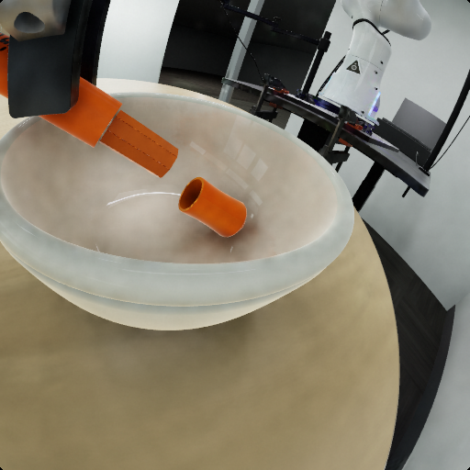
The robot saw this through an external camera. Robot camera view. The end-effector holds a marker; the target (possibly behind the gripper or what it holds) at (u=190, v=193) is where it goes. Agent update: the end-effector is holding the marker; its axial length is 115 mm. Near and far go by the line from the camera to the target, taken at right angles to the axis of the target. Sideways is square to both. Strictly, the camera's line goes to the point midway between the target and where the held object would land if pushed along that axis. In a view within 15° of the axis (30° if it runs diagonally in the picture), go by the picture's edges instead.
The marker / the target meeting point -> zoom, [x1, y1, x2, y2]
[90, 80, 290, 280]
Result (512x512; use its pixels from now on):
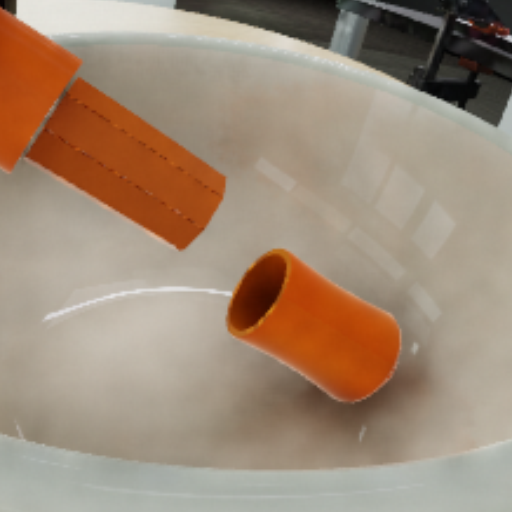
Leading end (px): [198, 213]
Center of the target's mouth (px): [257, 291]
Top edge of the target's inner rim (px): [280, 254]
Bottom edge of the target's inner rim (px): [233, 329]
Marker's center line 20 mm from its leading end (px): [86, 141]
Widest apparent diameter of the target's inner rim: 87 px
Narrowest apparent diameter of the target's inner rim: 38 px
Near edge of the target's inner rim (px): [273, 303]
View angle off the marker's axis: 72°
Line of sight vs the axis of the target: 64°
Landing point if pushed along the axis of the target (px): [287, 271]
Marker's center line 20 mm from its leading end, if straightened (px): [86, 142]

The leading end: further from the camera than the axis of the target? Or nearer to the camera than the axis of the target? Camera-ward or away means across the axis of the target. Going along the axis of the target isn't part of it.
Nearer

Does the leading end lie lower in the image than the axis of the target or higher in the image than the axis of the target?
Higher

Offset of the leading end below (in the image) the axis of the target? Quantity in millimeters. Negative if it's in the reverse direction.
-5.6
